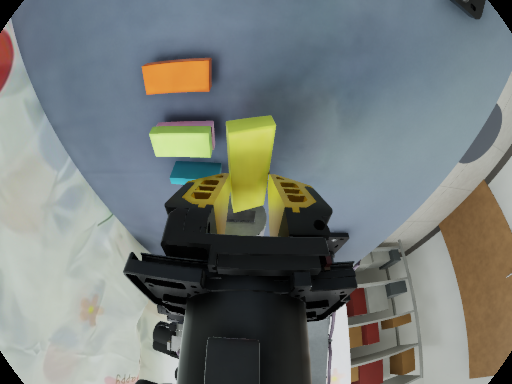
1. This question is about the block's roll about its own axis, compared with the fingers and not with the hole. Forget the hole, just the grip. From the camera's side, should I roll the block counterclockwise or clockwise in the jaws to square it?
clockwise
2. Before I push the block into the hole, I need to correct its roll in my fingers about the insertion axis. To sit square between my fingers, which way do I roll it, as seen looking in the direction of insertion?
Clockwise
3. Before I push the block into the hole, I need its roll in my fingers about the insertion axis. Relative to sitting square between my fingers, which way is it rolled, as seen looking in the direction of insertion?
Counterclockwise
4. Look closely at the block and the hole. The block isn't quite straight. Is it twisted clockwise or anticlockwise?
anticlockwise
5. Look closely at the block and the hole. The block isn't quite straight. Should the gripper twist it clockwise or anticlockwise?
clockwise
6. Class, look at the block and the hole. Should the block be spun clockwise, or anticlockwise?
clockwise
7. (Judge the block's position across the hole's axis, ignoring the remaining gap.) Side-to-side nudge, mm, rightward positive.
-8 mm
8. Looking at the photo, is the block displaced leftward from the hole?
No
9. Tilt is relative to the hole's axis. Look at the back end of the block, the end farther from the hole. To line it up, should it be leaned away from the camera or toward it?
Away
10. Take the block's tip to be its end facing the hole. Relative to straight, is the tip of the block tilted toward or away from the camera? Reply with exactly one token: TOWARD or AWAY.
AWAY
